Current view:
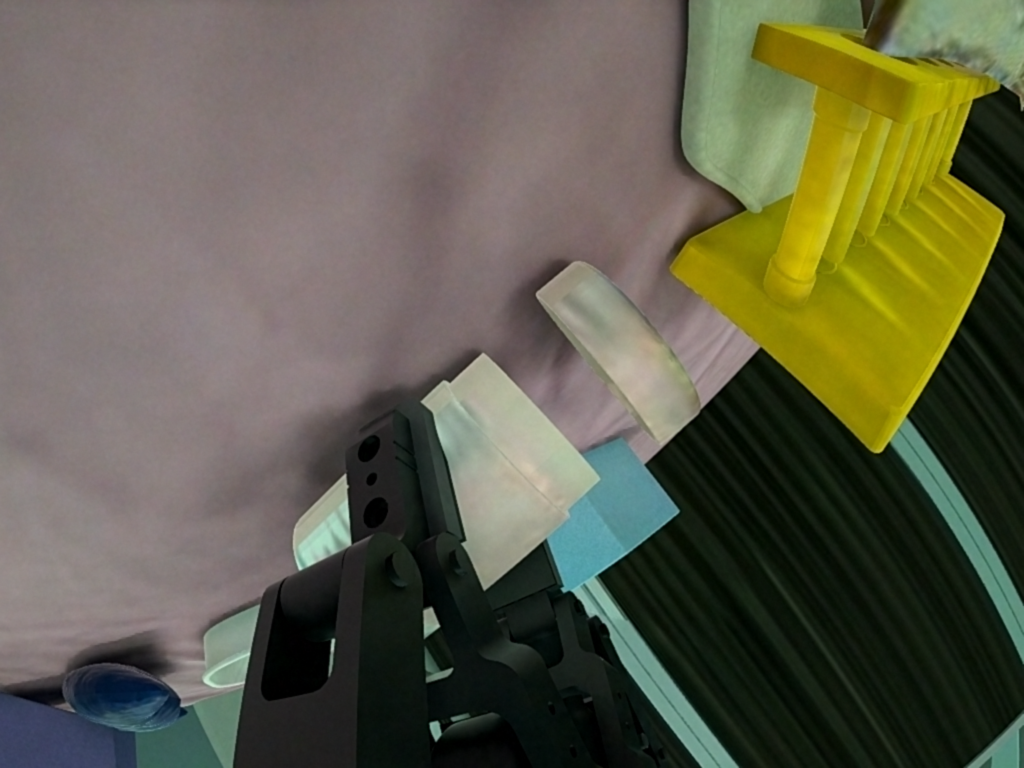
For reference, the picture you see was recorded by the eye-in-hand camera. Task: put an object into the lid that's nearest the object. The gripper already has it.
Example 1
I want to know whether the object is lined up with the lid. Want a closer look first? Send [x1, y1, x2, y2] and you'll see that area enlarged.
[400, 210, 740, 550]
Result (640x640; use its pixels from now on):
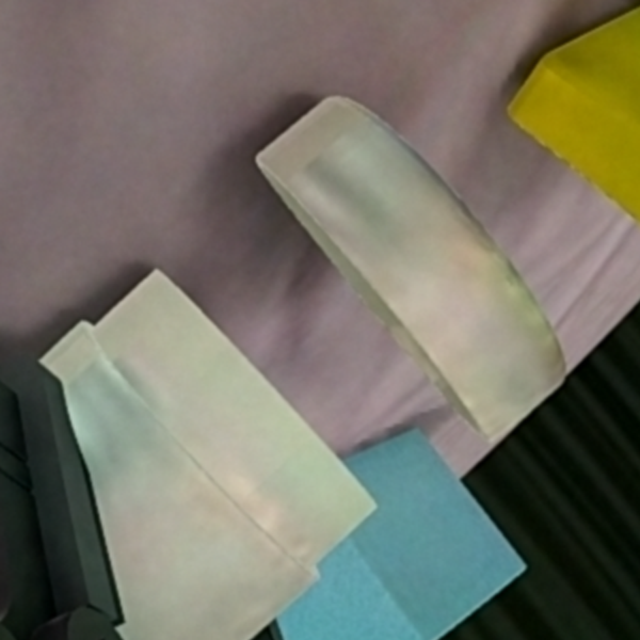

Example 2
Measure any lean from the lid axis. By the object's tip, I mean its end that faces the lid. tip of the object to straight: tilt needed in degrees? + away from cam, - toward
-8.2°

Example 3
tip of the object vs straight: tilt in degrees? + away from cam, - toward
+8.2°

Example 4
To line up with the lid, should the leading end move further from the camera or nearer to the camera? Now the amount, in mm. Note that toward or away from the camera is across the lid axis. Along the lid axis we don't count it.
Hard to tell from this view: probably between 19 mm nearer and 7 mm further. I'd look again from closer, or from another side.
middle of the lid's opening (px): x=372, y=301
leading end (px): x=266, y=388
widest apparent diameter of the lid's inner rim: 347 px
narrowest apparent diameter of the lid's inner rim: 16 px
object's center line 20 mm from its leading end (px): x=164, y=482
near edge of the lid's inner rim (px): x=379, y=295
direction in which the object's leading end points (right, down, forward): [0.73, -0.68, 0.03]
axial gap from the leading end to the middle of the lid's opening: 19 mm
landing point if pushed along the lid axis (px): x=371, y=302
